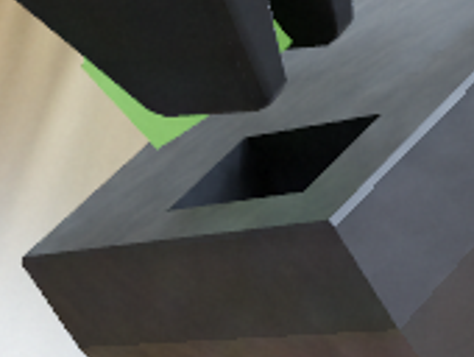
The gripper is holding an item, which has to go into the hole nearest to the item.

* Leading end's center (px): (225, 93)
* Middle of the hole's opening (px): (272, 163)
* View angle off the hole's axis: 73°
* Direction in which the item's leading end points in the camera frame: [0.67, 0.74, 0.10]
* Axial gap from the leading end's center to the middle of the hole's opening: 6.8 mm
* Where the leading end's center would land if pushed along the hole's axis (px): (267, 158)
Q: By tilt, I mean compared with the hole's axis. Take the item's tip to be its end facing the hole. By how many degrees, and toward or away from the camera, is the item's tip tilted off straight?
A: 9 degrees, toward the camera.
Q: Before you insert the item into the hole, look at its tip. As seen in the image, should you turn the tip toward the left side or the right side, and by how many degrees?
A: The left side, 10 degrees
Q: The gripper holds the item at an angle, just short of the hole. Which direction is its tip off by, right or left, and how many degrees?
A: Right, 10 degrees
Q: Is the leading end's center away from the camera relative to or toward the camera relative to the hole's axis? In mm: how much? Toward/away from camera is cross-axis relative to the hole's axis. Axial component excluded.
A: 2.0 mm away
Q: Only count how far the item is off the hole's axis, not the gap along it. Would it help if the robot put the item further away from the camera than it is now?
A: No
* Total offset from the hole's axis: 2.0 mm
